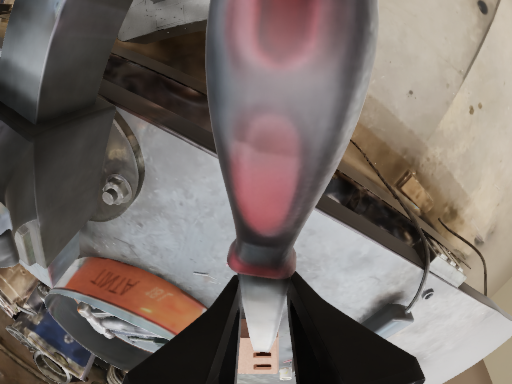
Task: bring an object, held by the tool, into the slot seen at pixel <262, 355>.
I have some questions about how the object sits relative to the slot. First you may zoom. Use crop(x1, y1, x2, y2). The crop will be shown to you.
crop(210, 284, 310, 384)
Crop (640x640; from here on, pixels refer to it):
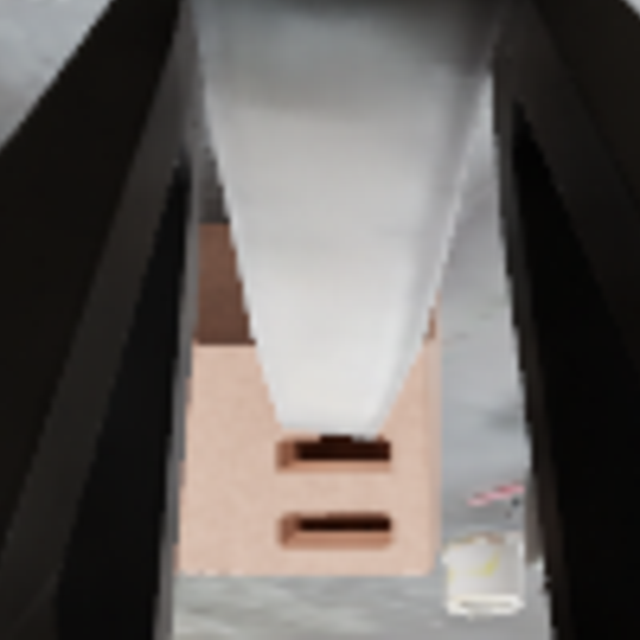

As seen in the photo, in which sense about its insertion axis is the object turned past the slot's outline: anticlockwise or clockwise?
clockwise

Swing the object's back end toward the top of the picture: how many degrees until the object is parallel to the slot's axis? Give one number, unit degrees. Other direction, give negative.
-13

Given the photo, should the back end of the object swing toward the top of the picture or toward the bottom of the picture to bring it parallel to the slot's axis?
Down

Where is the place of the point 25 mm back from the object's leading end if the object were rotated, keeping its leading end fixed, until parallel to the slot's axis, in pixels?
(311, 432)

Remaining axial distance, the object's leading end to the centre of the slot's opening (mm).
Unclear from nearly end-on: about 0 to 30 mm. A look from the side would help.

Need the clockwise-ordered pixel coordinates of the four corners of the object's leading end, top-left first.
(283, 408), (377, 418), (374, 438), (280, 428)

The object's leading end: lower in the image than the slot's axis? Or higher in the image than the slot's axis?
Higher

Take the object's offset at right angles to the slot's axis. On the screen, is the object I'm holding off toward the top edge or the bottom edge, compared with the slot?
top

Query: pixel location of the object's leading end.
(329, 423)

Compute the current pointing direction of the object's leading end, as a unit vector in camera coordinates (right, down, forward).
[0.01, 0.75, 0.66]

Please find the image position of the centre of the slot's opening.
(334, 454)

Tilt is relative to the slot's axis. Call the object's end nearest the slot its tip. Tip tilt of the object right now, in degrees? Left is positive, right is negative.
+7°

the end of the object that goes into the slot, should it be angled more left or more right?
right
